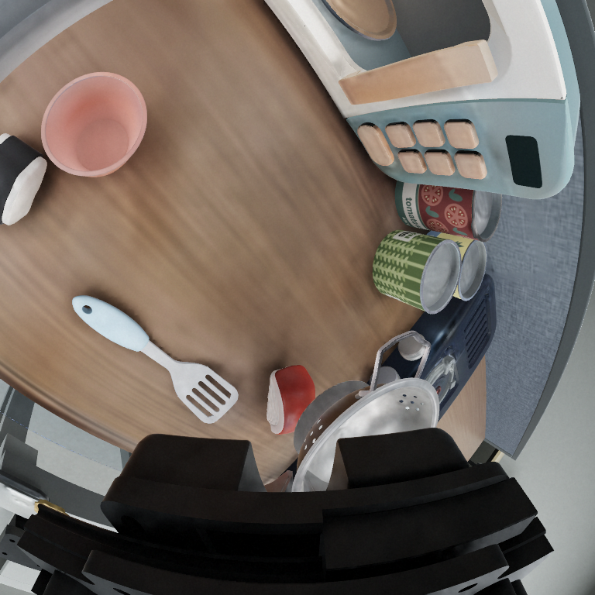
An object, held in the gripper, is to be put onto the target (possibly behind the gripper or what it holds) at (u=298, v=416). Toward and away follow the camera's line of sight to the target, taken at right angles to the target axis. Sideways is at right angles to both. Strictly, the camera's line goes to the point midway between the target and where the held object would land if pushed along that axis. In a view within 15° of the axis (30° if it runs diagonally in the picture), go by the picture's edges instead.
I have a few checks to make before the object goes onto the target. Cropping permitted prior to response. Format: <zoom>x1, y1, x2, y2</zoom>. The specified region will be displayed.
<zoom>230, 330, 420, 520</zoom>
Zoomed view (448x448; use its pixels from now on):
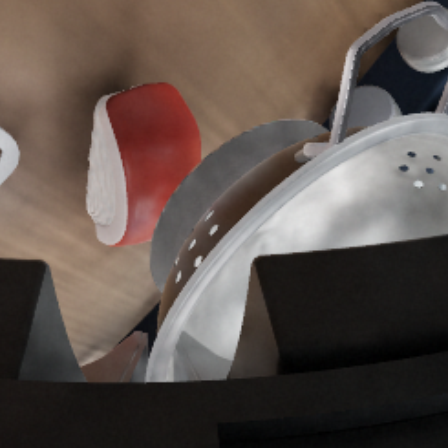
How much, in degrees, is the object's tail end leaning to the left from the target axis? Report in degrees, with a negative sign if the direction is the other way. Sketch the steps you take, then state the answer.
Leading end at (253, 219)
10 mm back along its center line: (275, 240)
If it were straight, that would be at (277, 242)
The difference has a component of 0.8 px to the left
At about 4.0 px/mm, that's 0.8 / 4.0 = 0.2 mm
Its tail end leans asin(0.2 / 10) = 1° that way, so its leading end points to the right
So: 1
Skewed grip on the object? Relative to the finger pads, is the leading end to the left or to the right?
left
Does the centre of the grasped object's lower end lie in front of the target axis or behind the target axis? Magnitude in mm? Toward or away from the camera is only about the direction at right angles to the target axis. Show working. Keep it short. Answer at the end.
Leading end at (253, 219), target at (161, 204)
Gap along the axis ≈ 35.4 mm
Pushed straight on, it lands at (178, 147)
Its miss has a component of 30.8 px toward the viewer
Scale that way ≈ 2.07 px/mm
Offset = 30.8 / 2.07 = 14.9 mm
So: in front, 14.9 mm
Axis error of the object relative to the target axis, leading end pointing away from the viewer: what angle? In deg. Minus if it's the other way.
7
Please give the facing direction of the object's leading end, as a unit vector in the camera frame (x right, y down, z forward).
[-0.45, -0.24, 0.86]
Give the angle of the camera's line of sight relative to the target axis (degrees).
53 degrees
